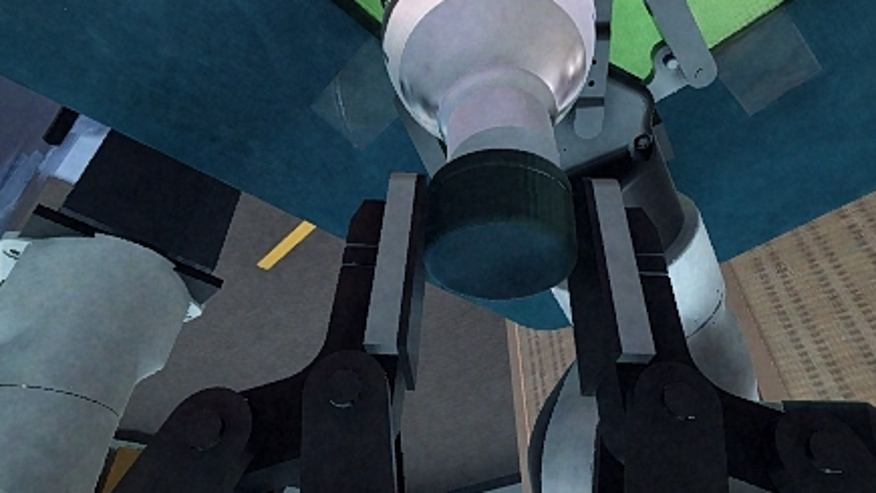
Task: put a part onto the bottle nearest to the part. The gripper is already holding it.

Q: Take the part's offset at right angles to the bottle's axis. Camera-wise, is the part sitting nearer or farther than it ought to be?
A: nearer
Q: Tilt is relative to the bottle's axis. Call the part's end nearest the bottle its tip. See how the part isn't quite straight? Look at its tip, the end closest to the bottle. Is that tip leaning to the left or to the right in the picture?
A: Right
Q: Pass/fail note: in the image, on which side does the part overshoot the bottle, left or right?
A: Left
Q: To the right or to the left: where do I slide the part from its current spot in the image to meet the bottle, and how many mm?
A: To the right, 1.9 mm
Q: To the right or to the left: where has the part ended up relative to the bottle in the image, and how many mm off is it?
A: To the left, 1.9 mm
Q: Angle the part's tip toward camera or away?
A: away
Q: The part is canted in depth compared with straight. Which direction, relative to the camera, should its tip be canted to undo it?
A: Away from the camera
